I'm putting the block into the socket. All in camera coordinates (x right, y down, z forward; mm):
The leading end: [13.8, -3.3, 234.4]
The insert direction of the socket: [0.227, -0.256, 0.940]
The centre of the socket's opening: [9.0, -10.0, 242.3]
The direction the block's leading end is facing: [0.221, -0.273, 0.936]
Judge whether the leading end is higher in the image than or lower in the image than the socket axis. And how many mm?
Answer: 4.4 mm lower

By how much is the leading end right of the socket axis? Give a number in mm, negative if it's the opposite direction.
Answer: 6.8

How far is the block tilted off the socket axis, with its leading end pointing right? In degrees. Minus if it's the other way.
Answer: -0.3

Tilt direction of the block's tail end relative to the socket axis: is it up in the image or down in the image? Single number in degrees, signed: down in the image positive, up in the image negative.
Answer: 1.0
